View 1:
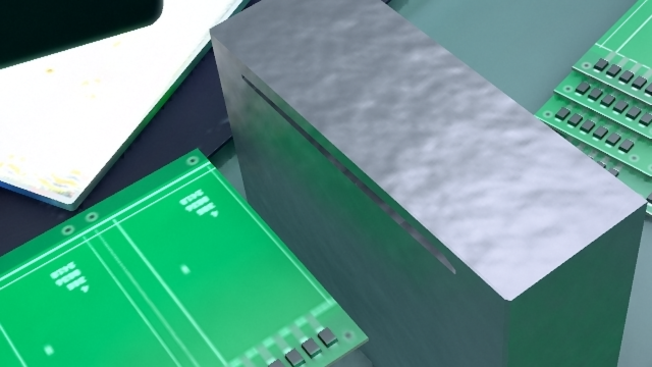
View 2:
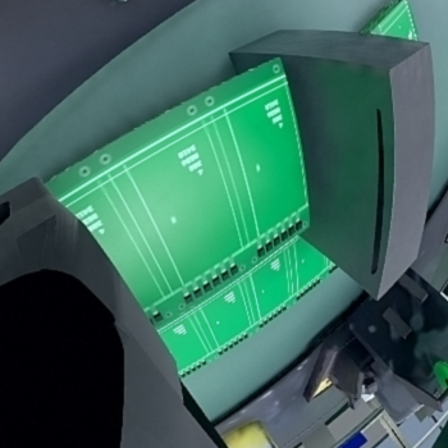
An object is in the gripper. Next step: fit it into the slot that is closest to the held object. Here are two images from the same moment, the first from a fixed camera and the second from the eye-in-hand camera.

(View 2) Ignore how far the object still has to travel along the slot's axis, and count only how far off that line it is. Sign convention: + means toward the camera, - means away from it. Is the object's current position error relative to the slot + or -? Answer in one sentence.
The error is -.
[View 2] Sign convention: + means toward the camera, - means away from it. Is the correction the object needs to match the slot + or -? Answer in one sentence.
The correction is +.
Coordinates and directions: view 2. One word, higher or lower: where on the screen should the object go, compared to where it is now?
lower
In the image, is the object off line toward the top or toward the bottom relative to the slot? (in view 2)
Toward the top
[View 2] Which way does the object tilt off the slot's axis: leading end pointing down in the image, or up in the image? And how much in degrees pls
down, 1 degree
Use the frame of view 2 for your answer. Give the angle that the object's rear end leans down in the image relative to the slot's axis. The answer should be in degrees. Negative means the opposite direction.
-1
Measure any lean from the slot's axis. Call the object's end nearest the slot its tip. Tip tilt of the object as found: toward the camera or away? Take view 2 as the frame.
As found, the tip is tilted 2° away from the camera.
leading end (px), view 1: [276, 236]
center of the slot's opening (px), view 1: [339, 166]
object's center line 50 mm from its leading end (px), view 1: [106, 337]
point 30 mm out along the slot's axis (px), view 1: [232, 233]
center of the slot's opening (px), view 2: [379, 206]
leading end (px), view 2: [301, 152]
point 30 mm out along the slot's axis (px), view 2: [334, 248]
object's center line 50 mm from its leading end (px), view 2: [207, 211]
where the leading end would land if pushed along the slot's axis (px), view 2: [317, 141]
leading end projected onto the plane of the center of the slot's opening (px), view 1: [310, 214]
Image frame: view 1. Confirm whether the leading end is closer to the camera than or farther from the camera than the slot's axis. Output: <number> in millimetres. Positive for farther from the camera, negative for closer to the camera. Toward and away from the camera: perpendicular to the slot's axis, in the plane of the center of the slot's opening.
37.1
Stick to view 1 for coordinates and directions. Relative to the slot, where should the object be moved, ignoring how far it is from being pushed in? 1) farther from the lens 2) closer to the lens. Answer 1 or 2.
2
